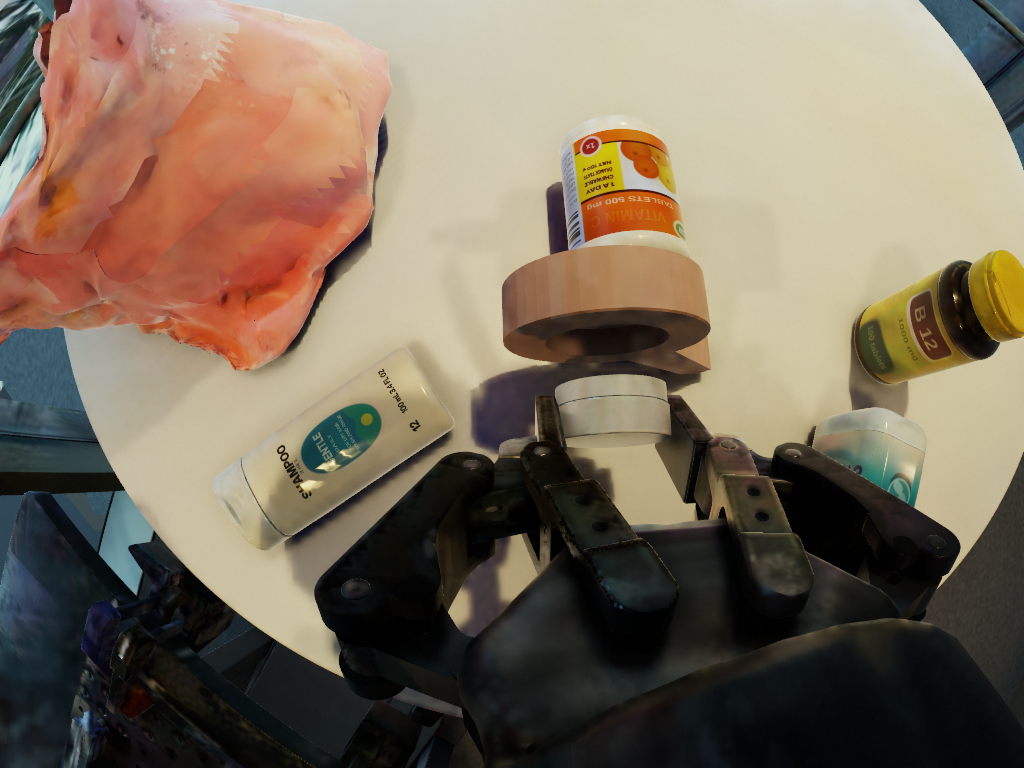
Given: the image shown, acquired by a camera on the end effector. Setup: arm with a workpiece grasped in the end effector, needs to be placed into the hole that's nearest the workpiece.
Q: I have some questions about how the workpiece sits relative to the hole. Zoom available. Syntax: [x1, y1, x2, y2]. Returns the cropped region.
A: [530, 240, 740, 450]
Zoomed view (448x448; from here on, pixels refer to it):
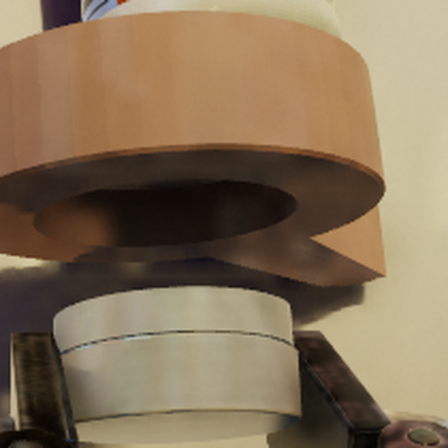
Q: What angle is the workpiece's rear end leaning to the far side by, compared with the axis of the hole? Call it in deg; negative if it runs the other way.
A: -5
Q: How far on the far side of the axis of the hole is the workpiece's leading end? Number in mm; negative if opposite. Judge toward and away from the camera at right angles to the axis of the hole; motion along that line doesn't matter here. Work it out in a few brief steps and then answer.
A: Leading end at [171, 318], hole at [165, 217]
Gap along the axis ≈ 16.4 mm
Pushed straight in, it lands at [164, 217]
Its miss has a component of 0.2 px to the far side
Scale that way ≈ 1.49 px/mm
Offset = 0.2 / 1.49 = 0.1 mm
So: 0.1
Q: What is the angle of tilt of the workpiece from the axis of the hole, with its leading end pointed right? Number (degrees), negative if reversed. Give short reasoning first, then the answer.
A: Leading end at [171, 318]
10 mm back along its center line: [175, 380]
If it were straight, that would be at [175, 380]
The difference has a component of 0.7 px left
At about 6.34 px/mm, that's 0.7 / 6.34 = 0.1 mm
Its rear end leans asin(0.1 / 10) = 1° that way, so its leading end points right
So: 1
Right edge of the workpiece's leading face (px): [289, 311]
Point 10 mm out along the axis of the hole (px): [169, 277]
